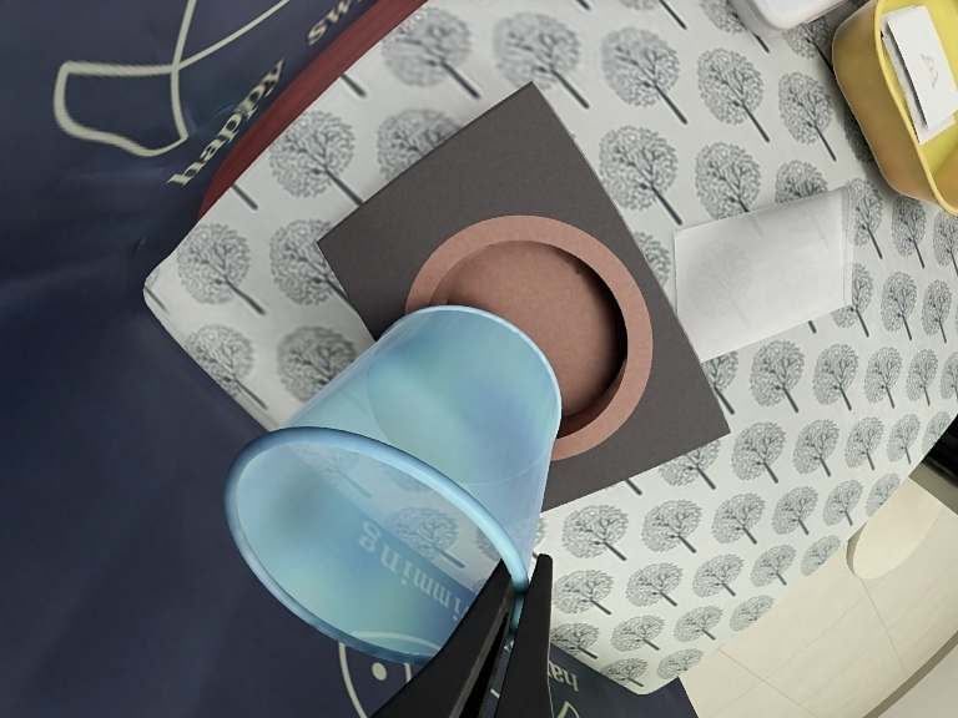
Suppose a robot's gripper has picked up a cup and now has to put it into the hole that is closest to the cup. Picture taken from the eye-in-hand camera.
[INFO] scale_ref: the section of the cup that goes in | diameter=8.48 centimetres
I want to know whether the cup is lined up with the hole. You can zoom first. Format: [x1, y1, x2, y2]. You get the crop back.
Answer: [170, 150, 650, 630]
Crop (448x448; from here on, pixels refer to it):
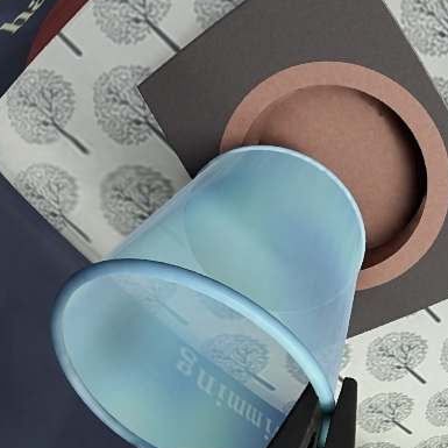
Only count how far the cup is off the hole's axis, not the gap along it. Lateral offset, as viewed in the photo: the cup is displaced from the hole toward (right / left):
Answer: Left
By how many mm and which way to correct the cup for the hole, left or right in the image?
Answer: 23 mm right
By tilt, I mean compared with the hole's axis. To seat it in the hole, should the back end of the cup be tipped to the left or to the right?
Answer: left
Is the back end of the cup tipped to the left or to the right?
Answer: right
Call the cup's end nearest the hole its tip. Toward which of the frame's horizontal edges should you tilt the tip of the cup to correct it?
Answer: Toward the bottom edge
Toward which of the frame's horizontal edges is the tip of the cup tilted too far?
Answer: Toward the top edge
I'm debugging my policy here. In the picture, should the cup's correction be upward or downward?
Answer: Upward
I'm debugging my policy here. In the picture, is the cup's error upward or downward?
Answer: Downward
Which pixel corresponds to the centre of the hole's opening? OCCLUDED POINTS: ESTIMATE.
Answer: x=328, y=183
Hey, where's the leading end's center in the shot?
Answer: x=270, y=235
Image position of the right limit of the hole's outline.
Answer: x=427, y=192
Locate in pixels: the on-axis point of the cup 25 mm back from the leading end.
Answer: x=253, y=264
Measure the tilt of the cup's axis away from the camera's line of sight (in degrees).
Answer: 33
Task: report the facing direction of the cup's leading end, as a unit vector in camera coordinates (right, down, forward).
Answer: [0.24, -0.40, 0.88]
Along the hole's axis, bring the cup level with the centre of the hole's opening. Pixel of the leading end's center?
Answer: x=278, y=226
